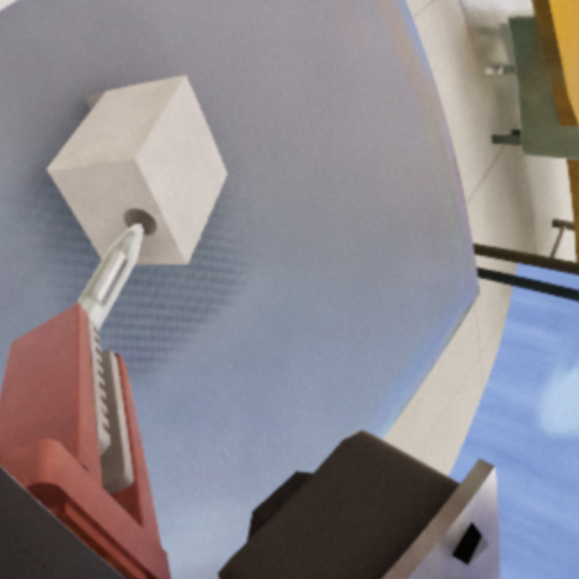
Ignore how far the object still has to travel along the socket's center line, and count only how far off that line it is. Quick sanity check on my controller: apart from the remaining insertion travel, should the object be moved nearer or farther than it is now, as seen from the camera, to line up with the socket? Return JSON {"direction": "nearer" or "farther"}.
{"direction": "farther"}
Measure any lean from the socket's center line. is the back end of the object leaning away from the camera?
no
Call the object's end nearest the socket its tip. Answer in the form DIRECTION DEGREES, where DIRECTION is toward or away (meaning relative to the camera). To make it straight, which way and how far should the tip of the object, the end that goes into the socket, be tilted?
toward 6
